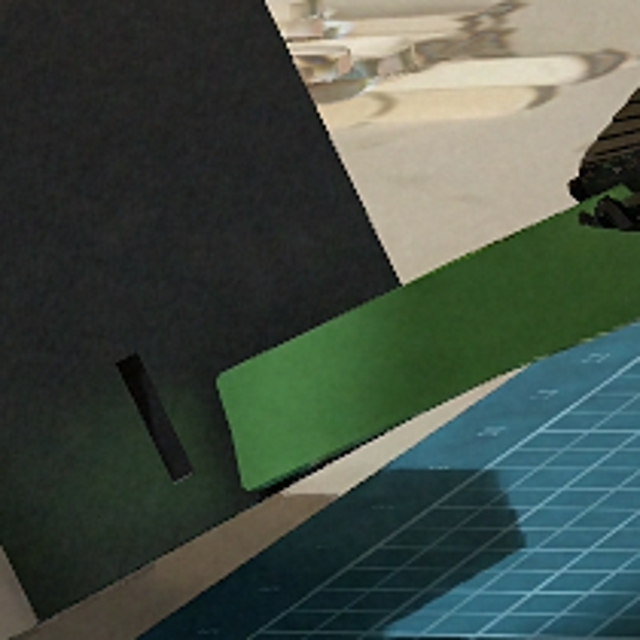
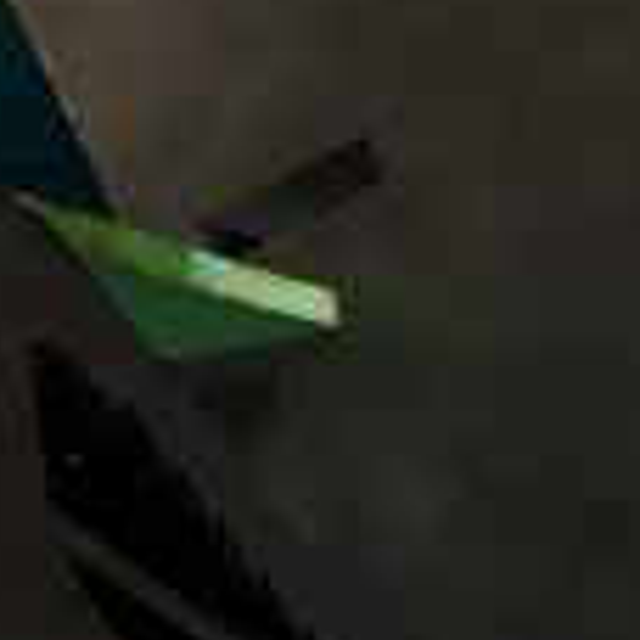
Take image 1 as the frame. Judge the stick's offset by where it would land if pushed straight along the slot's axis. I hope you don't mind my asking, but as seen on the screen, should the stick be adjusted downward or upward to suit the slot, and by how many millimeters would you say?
Upward, 3.6 mm

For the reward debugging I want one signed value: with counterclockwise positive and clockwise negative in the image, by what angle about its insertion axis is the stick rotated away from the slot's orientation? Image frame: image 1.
-15°

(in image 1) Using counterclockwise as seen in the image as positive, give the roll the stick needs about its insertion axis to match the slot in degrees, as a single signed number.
15

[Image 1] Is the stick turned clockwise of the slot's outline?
Yes.

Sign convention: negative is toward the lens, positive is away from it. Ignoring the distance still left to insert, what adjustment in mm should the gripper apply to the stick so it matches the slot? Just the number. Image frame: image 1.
-5.9

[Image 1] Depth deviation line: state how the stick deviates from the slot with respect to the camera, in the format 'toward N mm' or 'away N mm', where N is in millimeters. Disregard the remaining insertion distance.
away 5.9 mm

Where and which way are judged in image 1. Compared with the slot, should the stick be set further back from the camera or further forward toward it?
Further forward
